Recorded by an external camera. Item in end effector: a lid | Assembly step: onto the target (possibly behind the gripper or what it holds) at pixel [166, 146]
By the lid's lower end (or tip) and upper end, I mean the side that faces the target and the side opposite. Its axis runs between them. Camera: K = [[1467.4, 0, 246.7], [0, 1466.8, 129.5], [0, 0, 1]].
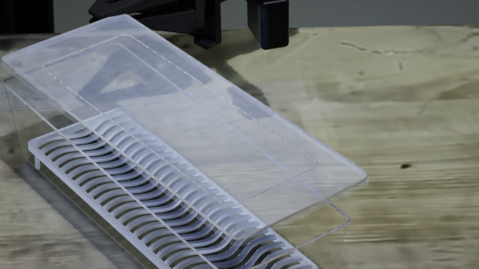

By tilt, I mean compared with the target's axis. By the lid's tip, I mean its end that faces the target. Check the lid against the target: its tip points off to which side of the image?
Right
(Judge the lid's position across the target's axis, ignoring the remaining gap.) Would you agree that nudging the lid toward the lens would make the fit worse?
No
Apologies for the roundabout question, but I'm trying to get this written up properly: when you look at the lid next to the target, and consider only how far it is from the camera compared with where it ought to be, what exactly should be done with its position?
Move it closer to the camera
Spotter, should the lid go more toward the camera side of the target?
Yes
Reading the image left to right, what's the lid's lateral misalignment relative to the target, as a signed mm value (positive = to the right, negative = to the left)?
+4.4 mm
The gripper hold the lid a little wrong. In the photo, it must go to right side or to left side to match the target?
Left side
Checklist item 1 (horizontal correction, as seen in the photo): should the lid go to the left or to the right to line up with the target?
Left
